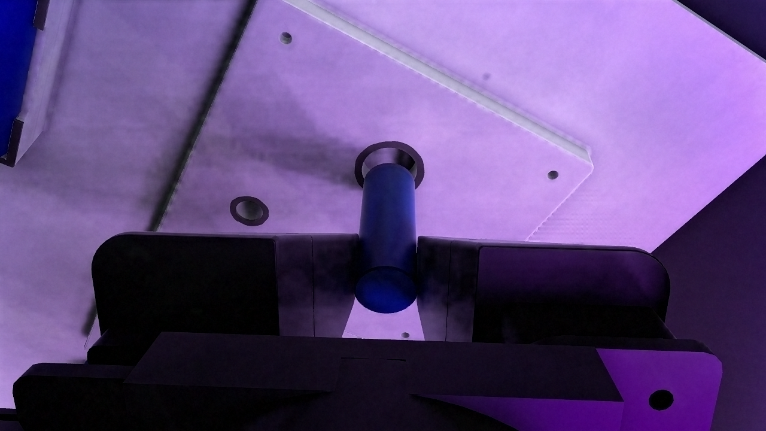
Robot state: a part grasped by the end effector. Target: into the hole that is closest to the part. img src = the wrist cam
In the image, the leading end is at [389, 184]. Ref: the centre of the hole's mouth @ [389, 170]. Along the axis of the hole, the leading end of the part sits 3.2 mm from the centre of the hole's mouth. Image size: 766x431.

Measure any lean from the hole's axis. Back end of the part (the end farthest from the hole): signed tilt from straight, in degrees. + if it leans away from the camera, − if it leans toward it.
-5°
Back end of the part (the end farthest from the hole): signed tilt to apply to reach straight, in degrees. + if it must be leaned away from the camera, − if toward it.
5°
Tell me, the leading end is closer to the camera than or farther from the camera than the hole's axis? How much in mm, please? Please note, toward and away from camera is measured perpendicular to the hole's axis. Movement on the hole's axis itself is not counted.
farther, 3 mm
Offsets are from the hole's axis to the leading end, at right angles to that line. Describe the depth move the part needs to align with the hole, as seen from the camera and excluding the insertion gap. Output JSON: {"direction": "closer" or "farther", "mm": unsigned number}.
{"direction": "closer", "mm": 3}
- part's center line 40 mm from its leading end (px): [386, 268]
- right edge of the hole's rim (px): [417, 171]
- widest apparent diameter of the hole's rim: 55 px
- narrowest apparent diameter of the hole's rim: 45 px
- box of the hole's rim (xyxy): [361, 147, 416, 192]
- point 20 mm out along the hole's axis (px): [388, 211]
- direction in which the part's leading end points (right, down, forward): [0.02, -0.58, 0.81]
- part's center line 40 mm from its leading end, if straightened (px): [387, 277]
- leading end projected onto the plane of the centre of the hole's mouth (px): [389, 177]
